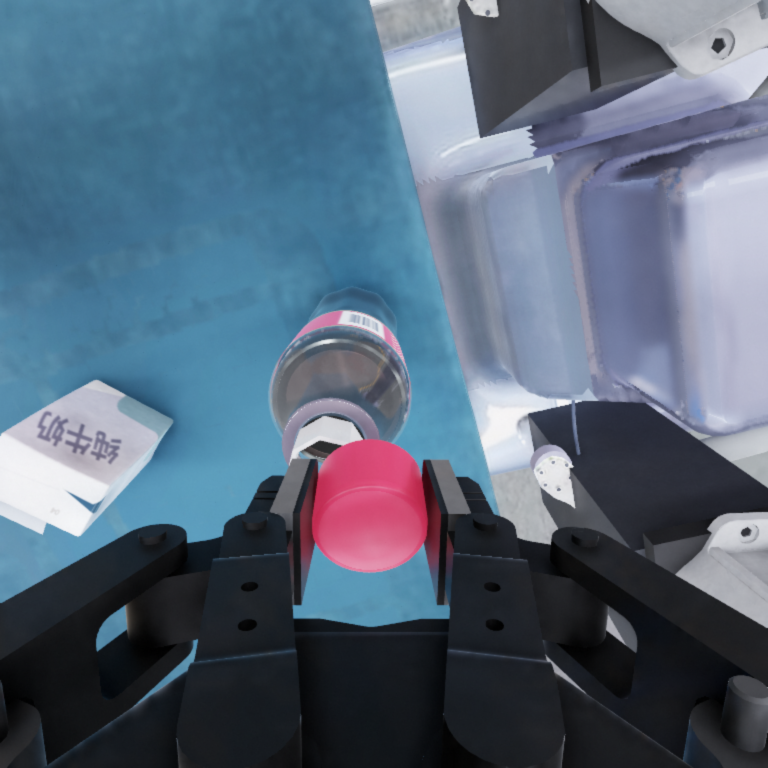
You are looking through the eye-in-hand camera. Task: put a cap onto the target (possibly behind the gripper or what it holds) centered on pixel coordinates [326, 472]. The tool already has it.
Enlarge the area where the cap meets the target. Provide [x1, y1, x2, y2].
[210, 360, 500, 650]
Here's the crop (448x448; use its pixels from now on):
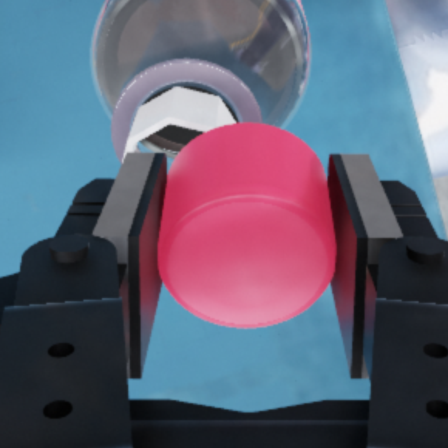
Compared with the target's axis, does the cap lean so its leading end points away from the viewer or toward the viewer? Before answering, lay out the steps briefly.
If it were straight, the cap would be seen about 27° from end-on
It's seen about 37° from end-on
Its tail end leans 37 - 27 = 10° away from the viewer, so its leading end points toward the viewer
So: toward
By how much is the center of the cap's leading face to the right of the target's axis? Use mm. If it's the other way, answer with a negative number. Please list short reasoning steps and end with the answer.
Leading end at (246, 191), target at (179, 174)
Gap along the axis ≈ 12.5 mm
Pushed straight on, it lands at (247, 162)
Its miss has a component of 66.6 px to the right
Scale that way ≈ 5.0 px/mm
Offset = 66.6 / 5.0 = 13.3 mm
So: 13.3
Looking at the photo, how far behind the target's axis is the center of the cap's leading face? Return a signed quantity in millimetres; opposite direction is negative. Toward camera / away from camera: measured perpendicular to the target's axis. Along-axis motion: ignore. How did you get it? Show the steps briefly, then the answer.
Leading end at (246, 191), target at (179, 174)
Gap along the axis ≈ 12.5 mm
Pushed straight on, it lands at (247, 162)
Its miss has a component of 18.3 px toward the viewer
Scale that way ≈ 4.57 px/mm
Offset = 18.3 / 4.57 = 4.0 mm
So: -4.0
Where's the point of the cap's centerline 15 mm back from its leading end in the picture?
(247, 244)
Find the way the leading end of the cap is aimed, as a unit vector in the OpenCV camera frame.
[-0.03, -0.45, 0.89]
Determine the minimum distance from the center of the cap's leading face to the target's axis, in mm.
13.9
